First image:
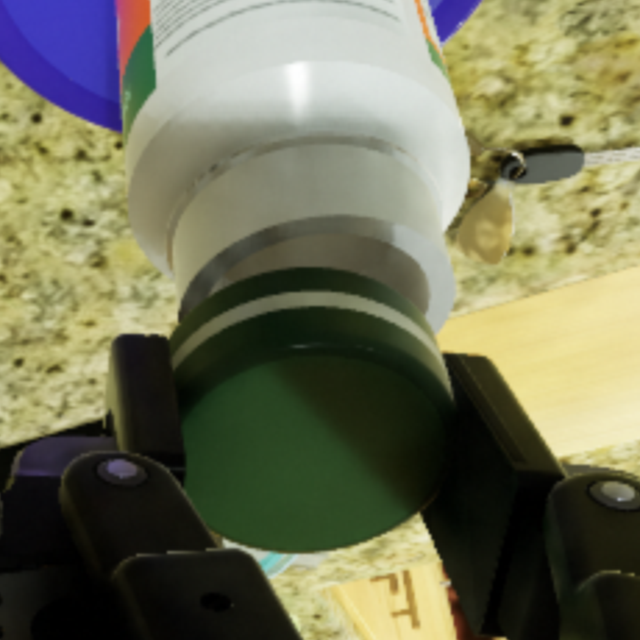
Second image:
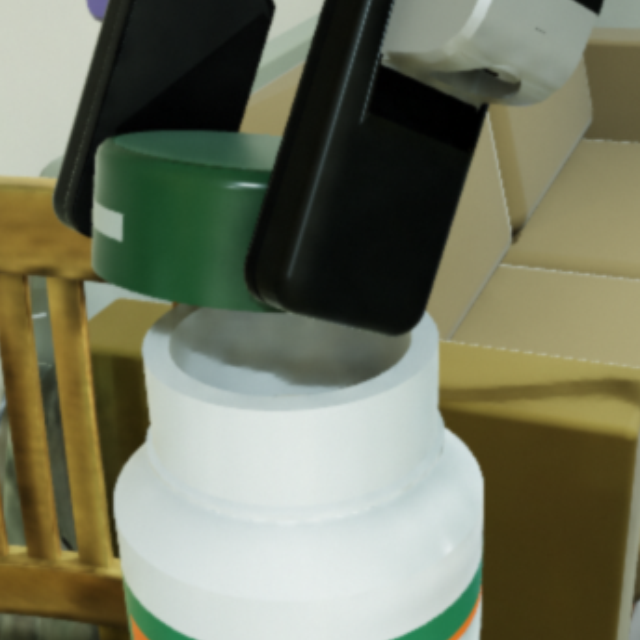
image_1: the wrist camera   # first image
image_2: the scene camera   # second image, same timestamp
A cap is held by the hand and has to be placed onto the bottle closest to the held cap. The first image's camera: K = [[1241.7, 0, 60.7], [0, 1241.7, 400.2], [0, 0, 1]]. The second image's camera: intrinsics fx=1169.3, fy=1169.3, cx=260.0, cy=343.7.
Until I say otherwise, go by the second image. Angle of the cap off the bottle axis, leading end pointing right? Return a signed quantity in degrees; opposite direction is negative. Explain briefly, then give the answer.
Leading end at (246, 271)
10 mm back along its center line: (252, 192)
If it were straight, that would be at (241, 195)
The difference has a component of 11.3 px right
At about 8.25 px/mm, that's 11.3 / 8.25 = 1.4 mm
Its back end leans asin(1.4 / 10) = 8° that way, so its leading end points left
Final answer: -8
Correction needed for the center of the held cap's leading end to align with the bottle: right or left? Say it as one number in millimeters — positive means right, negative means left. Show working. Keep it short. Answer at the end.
Leading end at (246, 271), bottle at (289, 336)
Gap along the axis ≈ 9.3 mm
Pushed straight on, it lands at (251, 338)
Its miss has a component of 38.2 px left
Scale that way ≈ 7.82 px/mm
Offset = 38.2 / 7.82 = 4.9 mm
Final answer: +4.9
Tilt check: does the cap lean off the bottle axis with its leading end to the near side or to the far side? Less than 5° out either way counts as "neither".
near side
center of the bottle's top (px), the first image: (314, 311)
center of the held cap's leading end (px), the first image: (296, 382)
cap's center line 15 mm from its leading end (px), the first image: (307, 458)
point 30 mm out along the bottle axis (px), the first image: (345, 497)
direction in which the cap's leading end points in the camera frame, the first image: [0.05, -0.66, 0.75]
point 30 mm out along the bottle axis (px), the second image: (277, 105)
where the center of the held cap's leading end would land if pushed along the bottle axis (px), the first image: (288, 329)
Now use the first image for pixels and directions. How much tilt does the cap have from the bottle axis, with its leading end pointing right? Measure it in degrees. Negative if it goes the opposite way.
0
